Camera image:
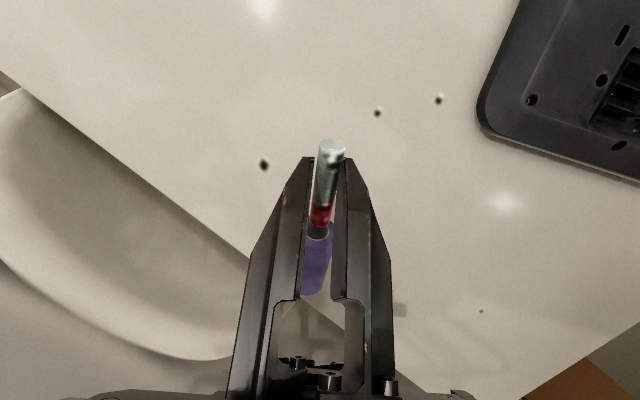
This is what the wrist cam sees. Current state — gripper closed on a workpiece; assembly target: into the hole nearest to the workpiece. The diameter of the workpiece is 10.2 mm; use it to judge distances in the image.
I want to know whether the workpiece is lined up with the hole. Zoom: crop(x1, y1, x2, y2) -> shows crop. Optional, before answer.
crop(240, 150, 360, 270)
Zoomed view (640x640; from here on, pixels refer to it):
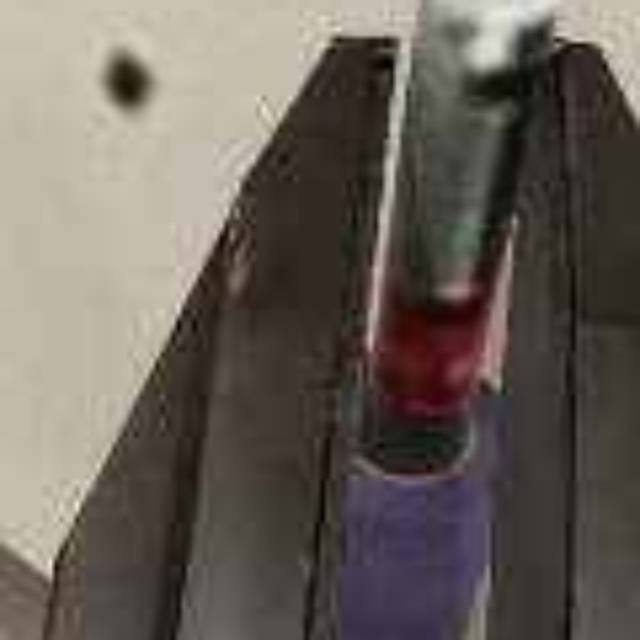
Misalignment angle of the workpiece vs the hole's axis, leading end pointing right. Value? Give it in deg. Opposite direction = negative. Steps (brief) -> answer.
Leading end at (422, 382)
30 mm back along its center line: (467, 131)
If it were straight, that would be at (476, 125)
The difference has a component of 7.7 px left
At about 12.75 px/mm, that's 7.7 / 12.75 = 0.6 mm
Its tail end leans asin(0.6 / 30) = 1° that way, so its leading end points right
Answer: 1
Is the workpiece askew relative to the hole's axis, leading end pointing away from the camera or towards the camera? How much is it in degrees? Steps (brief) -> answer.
Leading end at (422, 382)
30 mm back along its center line: (467, 131)
If it were straight, that would be at (476, 125)
The difference has a component of 7.8 px towards the camera
At about 7.41 px/mm, that's 7.8 / 7.41 = 1.1 mm
Its tail end leans asin(1.1 / 30) = 2° that way, so its leading end points away from the camera
Answer: 2° away
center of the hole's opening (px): (408, 427)
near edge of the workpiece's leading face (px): (413, 422)
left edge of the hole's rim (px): (346, 414)
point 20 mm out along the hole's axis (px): (439, 275)
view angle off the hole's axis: 41°
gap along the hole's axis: 4.7 mm
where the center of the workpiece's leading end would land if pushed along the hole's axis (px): (415, 415)
